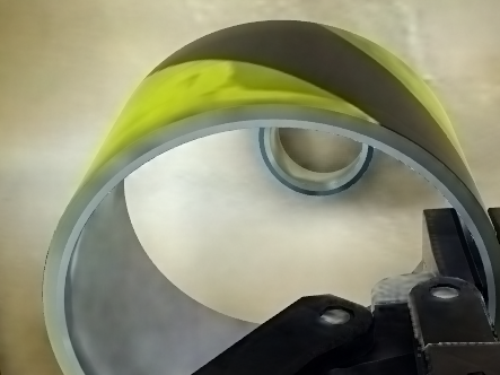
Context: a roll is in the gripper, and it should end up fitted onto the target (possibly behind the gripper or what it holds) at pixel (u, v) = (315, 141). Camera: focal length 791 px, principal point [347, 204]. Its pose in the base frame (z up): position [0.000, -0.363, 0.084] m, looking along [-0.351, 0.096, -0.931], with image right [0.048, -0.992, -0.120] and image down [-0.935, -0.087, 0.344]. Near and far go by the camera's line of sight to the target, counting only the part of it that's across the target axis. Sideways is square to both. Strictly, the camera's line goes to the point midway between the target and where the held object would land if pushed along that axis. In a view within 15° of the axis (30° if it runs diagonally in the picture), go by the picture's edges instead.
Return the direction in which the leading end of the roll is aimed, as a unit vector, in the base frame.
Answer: [0.12, 0.17, -0.98]
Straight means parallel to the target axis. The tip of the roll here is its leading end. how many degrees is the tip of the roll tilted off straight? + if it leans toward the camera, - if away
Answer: +2°
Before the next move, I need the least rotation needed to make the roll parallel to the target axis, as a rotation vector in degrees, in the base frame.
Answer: [-10, 7, 0]
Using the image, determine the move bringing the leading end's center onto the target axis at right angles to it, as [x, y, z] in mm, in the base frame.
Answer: [1.7, -0.2, 0.0]
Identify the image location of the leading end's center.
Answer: [286, 195]
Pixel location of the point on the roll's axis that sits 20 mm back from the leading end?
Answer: [284, 235]
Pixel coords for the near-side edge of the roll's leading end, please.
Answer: [376, 43]
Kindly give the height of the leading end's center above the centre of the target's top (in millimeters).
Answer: 43
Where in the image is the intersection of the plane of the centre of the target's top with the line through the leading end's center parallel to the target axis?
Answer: [314, 146]
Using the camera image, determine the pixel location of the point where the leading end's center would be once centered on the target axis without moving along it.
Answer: [287, 188]
